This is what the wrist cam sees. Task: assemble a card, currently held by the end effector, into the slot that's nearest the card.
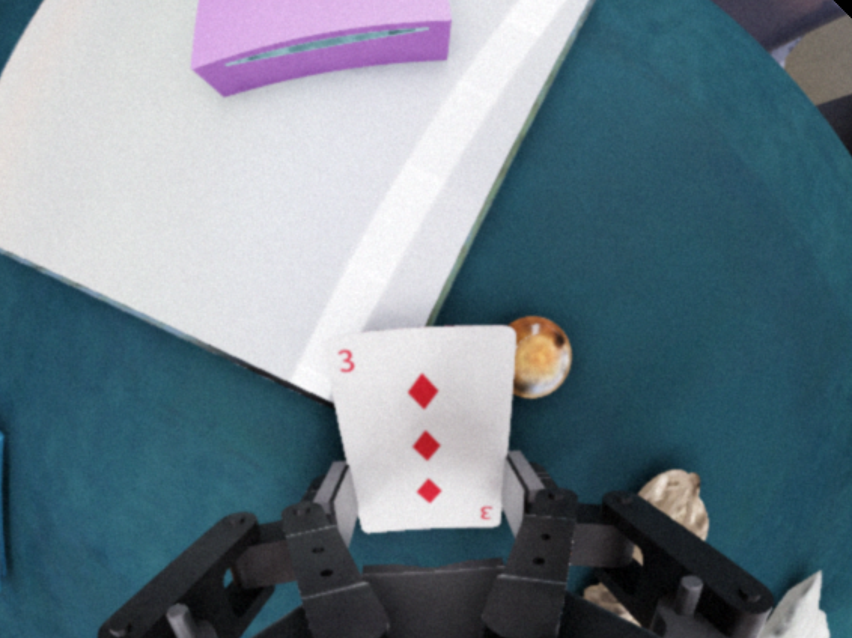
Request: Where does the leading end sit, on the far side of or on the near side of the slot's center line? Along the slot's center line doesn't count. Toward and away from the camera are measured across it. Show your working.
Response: Leading end at (418, 328), slot at (323, 43)
Gap along the axis ≈ 100.4 mm
Pushed straight in, it lands at (393, 30)
Its miss has a component of 7.4 px to the near side
Scale that way ≈ 1.63 px/mm
Offset = 7.4 / 1.63 = 4.5 mm
Answer: Near side
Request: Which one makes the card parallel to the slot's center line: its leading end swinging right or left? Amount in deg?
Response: 1° right
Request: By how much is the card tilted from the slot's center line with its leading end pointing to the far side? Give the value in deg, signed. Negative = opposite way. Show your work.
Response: If it were straight, the card would be seen about 94° from end-on
It's seen about 112° from end-on
Its back end leans 112 - 94 = 18° to the far side, so its leading end points to the near side
Answer: -18
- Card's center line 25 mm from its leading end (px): (423, 401)
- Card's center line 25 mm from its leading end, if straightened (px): (424, 411)
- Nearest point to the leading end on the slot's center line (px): (343, 334)
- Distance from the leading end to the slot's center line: 22.6 mm
